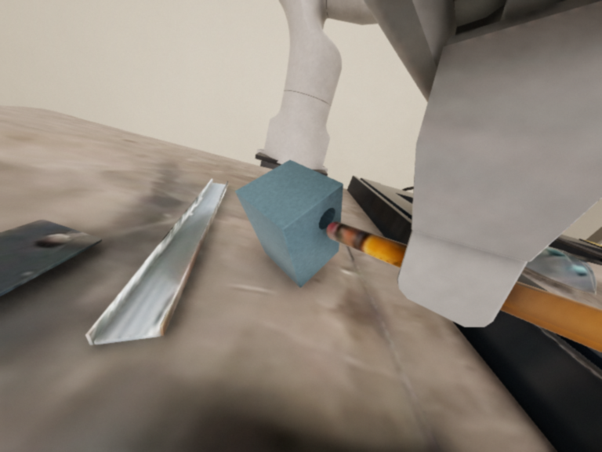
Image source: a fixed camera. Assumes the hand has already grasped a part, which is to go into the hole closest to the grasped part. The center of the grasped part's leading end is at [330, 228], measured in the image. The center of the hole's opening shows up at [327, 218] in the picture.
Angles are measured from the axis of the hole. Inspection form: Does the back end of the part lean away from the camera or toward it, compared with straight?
The back end leans 7° toward the camera.

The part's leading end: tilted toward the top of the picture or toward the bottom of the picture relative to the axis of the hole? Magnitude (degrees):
Down, 11°

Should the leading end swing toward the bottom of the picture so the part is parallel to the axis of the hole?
No

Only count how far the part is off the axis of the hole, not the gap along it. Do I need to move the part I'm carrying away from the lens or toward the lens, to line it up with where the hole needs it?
I need to move it toward the lens.

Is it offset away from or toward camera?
Away

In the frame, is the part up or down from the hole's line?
It's down from the line in the frame.

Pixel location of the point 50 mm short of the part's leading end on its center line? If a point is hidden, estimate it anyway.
[477, 284]

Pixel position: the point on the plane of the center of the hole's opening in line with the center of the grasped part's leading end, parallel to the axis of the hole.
[325, 225]
